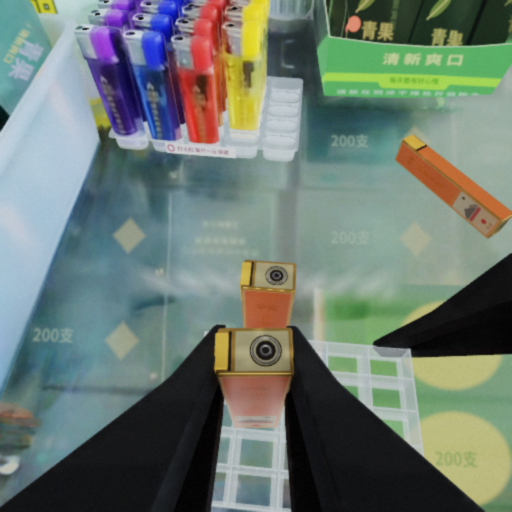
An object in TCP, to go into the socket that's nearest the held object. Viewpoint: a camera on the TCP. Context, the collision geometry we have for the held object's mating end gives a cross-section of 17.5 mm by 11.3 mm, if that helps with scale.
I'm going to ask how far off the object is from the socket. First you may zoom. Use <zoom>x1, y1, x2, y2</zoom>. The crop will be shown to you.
<zoom>180, 370, 300, 490</zoom>
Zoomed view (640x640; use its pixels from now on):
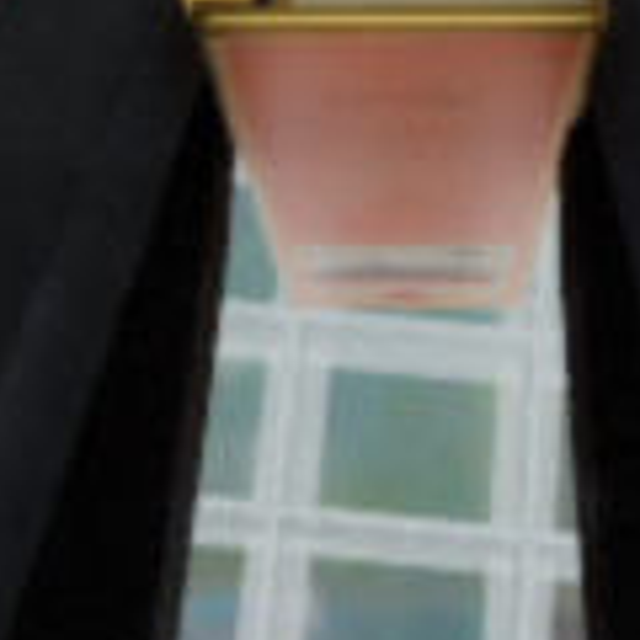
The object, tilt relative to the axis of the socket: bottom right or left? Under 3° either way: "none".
none
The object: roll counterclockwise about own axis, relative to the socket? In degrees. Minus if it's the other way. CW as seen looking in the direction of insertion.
6
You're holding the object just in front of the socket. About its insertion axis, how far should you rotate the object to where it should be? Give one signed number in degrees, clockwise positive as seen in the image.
+6°
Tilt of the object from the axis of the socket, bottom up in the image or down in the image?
up
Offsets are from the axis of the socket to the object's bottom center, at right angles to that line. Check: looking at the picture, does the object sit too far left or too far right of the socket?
Too far left
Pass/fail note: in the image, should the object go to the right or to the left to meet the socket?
To the right
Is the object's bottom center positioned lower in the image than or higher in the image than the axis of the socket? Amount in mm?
2.5 mm lower
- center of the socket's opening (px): (424, 231)
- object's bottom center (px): (405, 229)
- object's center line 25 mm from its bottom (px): (404, 162)
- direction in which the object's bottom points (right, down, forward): [0.00, 0.51, 0.86]
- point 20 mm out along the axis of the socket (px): (428, 168)
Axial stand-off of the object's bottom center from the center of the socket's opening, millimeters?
Unclear when looking along the axis: roughly 5 to 24 mm. A look from the side would help.
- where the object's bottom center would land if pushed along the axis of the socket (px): (404, 264)
